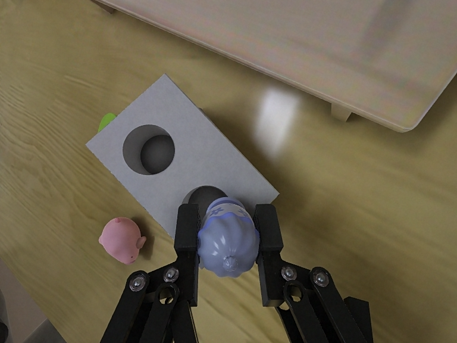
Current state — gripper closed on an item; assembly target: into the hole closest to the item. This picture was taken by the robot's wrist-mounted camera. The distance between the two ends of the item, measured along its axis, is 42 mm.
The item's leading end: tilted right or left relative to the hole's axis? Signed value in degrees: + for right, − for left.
-1

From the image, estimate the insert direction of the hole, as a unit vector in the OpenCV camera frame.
[-0.03, 0.05, 1.00]

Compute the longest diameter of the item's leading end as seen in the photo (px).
40 px

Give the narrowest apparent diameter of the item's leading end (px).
38 px

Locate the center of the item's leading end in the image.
(226, 216)

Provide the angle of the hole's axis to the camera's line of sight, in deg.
8°

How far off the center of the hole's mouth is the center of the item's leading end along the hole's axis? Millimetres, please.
Unclear from nearly end-on: about 0 to 12 mm. A look from the side would settle it.

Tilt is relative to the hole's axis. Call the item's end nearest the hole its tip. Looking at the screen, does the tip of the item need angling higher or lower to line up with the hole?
Lower

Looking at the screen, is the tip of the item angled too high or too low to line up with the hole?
Too high

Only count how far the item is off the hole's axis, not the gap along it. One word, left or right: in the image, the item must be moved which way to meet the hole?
left

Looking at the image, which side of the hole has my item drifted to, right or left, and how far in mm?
Right, 10 mm

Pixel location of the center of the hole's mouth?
(206, 211)

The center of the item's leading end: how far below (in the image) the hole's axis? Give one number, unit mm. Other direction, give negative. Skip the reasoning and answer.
2

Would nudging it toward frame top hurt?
No

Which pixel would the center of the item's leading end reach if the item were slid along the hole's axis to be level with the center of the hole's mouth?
(226, 214)

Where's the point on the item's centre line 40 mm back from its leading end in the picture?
(230, 263)
